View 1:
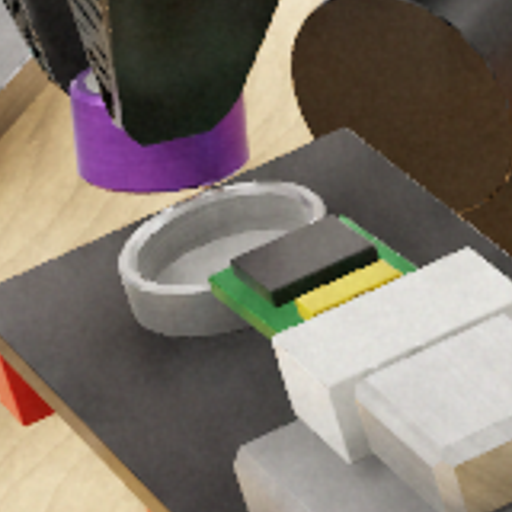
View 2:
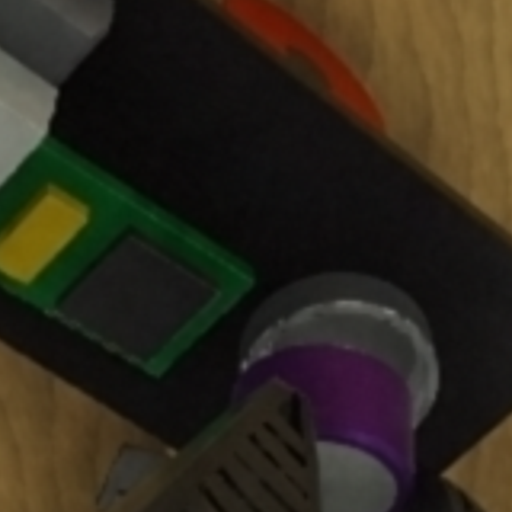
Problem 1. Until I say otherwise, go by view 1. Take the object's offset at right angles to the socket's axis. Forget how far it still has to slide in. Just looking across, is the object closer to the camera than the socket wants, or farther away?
closer
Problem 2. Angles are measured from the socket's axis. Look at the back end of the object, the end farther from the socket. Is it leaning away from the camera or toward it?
Away
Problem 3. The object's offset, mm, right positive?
-3.5 mm
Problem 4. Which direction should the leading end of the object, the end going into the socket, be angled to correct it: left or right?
right
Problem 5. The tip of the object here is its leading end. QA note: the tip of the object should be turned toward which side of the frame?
Right
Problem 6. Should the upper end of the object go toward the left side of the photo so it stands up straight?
Yes
